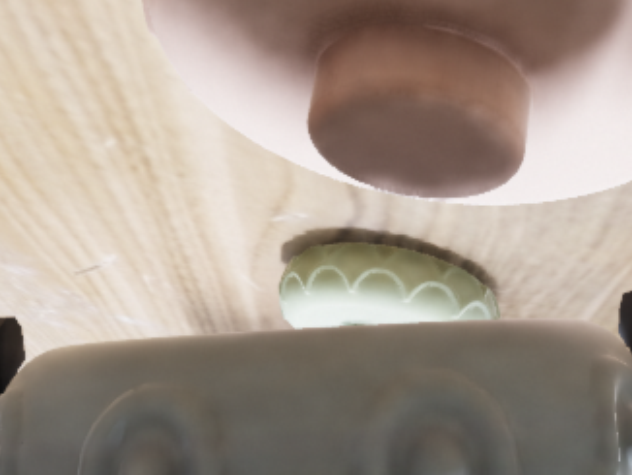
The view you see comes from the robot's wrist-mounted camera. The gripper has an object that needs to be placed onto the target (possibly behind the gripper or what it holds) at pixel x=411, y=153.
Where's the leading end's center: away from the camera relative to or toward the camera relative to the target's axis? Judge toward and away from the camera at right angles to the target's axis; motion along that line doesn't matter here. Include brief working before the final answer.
Leading end at (321,334), target at (411,153)
Gap along the axis ≈ 23.0 mm
Pushed straight on, it lands at (362,132)
Its miss has a component of 11.2 px toward the camera
Scale that way ≈ 4.13 px/mm
Offset = 11.2 / 4.13 = 2.7 mm
Final answer: toward
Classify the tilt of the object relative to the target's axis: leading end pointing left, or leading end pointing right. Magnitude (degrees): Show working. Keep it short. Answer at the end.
Leading end at (321,334)
10 mm back along its center line: (326,447)
If it were straight, that would be at (299,444)
The difference has a component of 26.3 px right
At about 10.77 px/mm, that's 26.3 / 10.77 = 2.4 mm
Its tail end leans asin(2.4 / 10) = 14° that way, so its leading end points left
Final answer: left, 14°
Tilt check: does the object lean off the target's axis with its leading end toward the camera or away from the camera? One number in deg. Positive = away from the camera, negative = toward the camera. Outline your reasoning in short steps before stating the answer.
If it were straight, the object would be seen about 74° from end-on
It's seen about 89° from end-on
Its tail end leans 89 - 74 = 15° away from the camera, so its leading end points toward the camera
Final answer: -15
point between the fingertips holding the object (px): (324,359)
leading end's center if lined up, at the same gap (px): (380,354)
